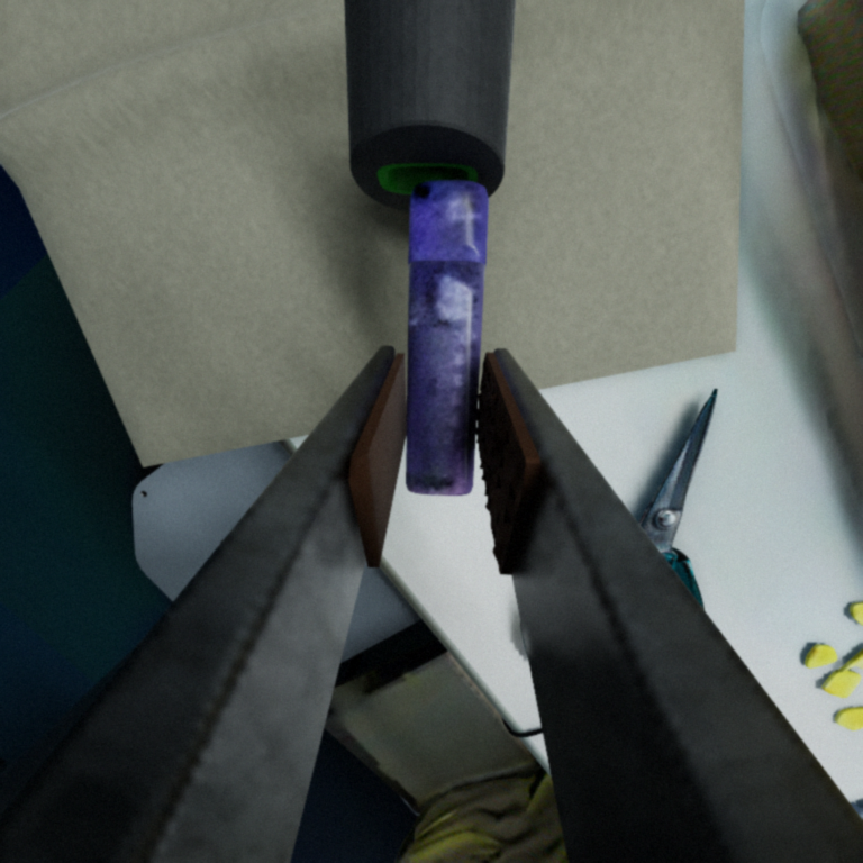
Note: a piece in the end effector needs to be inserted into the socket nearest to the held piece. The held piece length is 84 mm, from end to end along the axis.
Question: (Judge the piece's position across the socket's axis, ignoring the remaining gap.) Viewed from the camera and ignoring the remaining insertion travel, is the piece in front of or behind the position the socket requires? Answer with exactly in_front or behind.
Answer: in_front

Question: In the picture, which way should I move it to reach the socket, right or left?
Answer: left

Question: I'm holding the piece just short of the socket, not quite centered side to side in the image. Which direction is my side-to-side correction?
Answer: Leftward.

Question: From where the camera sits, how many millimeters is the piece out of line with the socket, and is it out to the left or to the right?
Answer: 5.9 mm, to the right

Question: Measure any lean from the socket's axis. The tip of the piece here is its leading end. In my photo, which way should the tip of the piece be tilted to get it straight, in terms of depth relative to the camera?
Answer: Toward the camera

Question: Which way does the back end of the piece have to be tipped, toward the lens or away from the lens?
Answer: Away from the lens
